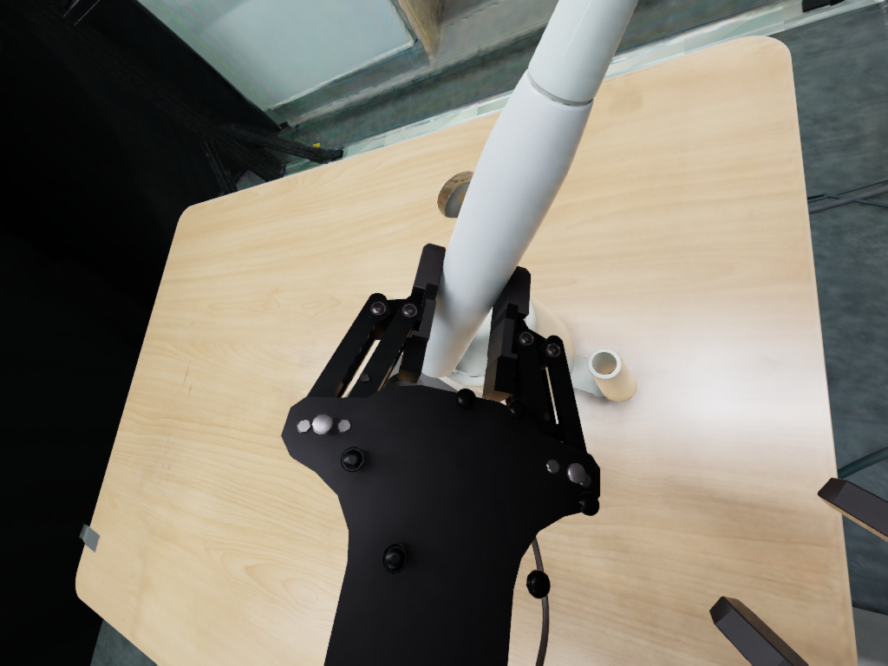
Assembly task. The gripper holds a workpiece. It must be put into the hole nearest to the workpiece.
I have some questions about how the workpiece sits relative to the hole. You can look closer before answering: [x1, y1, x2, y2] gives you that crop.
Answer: [330, 270, 530, 470]
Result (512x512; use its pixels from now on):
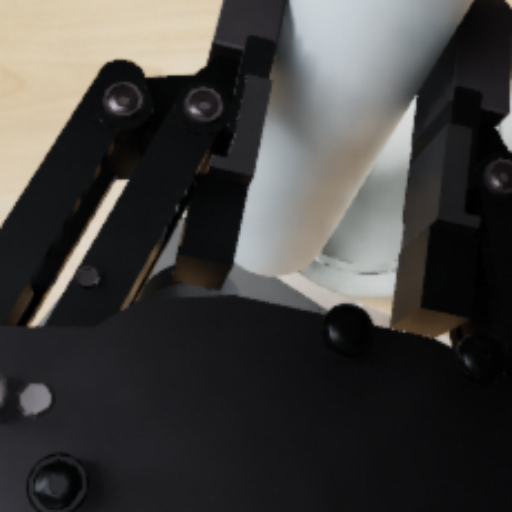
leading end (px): (269, 225)
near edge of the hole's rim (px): (170, 364)
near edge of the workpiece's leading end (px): (250, 274)
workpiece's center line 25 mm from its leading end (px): (293, 174)
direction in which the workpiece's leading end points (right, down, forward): [-0.20, 0.45, 0.87]
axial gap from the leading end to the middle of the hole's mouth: 0.0656 m
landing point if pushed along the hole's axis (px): (226, 319)
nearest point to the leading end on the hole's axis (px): (224, 218)
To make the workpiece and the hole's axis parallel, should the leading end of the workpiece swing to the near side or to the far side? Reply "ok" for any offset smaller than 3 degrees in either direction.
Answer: ok
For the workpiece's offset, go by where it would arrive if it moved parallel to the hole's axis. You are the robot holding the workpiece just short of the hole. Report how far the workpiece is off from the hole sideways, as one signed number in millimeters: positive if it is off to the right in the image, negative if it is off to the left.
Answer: +9.4 mm
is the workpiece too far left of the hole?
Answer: no
